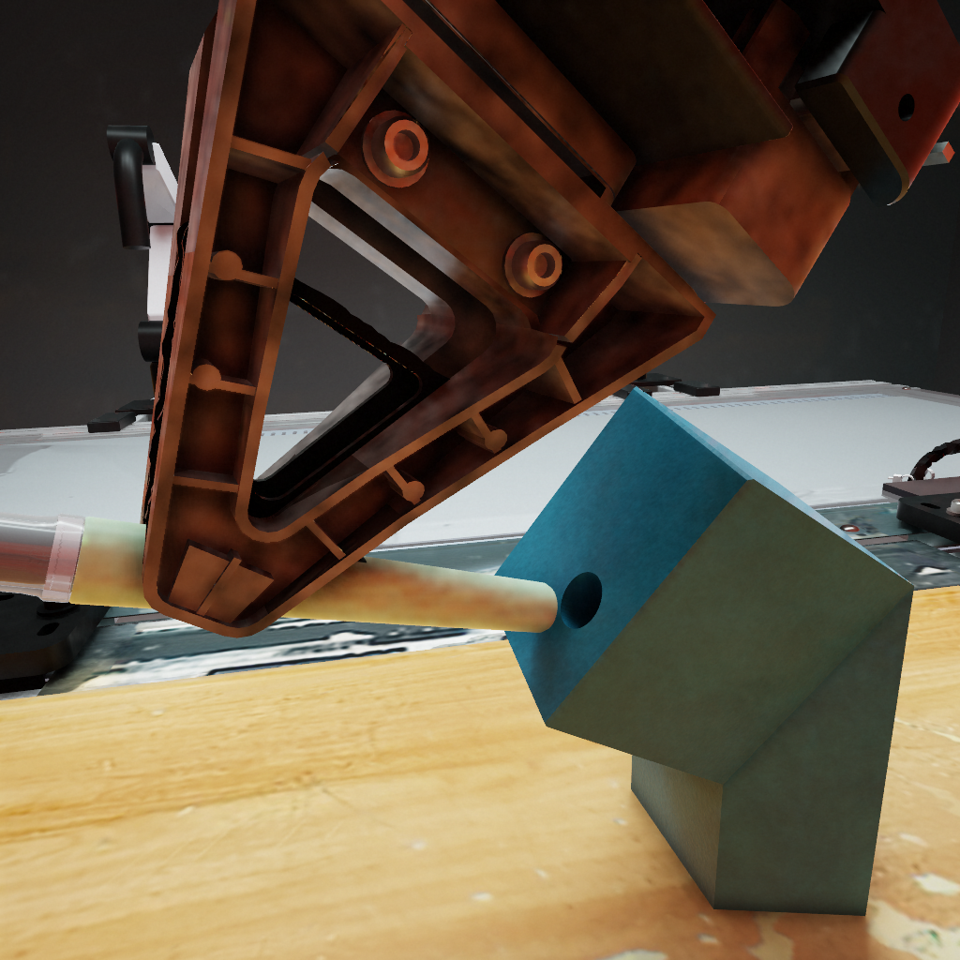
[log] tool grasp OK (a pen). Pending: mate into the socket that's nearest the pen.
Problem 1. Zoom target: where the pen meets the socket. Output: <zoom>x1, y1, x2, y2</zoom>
<zoom>330, 450, 650, 770</zoom>
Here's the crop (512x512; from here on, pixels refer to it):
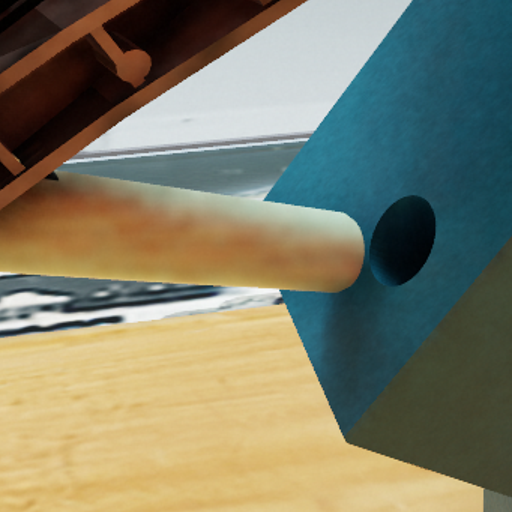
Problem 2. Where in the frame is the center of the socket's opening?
x=401, y=240
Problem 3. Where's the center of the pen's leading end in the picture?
x=343, y=252
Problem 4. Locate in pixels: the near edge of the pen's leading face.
x=367, y=263
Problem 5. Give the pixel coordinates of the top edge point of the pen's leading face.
x=351, y=214
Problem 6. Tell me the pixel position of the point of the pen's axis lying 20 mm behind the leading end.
x=198, y=237
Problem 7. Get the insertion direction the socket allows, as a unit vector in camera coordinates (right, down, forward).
[0.79, 0.41, 0.46]
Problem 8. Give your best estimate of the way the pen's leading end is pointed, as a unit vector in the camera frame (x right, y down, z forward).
[0.84, 0.18, 0.51]
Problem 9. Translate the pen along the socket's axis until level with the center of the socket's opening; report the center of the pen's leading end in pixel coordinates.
x=357, y=258
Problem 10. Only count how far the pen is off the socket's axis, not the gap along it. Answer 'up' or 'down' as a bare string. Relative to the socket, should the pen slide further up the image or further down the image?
up
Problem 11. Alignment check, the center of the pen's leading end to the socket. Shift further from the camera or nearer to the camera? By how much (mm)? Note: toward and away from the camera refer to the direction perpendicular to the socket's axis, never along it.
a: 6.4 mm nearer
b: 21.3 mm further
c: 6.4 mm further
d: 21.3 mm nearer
a
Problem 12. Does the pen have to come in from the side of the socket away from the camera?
Yes
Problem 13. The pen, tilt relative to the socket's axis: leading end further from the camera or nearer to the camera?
further
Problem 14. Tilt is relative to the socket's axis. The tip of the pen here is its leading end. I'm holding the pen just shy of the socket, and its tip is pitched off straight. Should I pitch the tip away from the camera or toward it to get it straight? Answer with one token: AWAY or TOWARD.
TOWARD
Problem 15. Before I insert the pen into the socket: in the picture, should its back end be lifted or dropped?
Lifted
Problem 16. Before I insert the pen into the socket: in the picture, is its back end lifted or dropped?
Dropped
